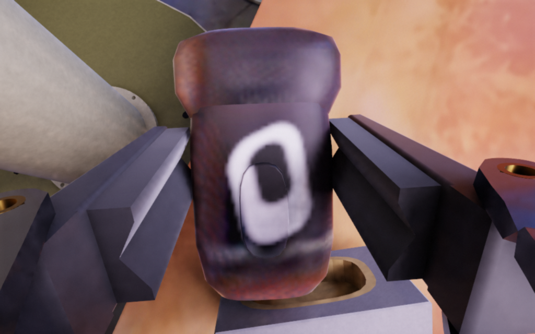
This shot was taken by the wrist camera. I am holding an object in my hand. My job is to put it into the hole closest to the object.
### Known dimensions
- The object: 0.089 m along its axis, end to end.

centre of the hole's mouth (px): [304, 279]
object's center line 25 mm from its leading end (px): [264, 224]
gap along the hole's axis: 1.5 mm
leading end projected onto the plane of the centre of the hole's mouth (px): [267, 294]
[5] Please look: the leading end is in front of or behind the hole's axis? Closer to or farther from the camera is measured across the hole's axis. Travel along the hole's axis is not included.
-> in front
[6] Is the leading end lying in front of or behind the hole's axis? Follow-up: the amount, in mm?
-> 6.1 mm in front
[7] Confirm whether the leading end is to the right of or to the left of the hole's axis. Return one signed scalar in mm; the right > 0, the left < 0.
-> -14.5
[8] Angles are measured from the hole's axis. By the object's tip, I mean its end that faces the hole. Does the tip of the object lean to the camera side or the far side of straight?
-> It leans to the camera side, by 6°.
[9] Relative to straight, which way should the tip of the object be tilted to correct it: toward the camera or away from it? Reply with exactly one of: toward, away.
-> away
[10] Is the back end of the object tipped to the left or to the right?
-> right
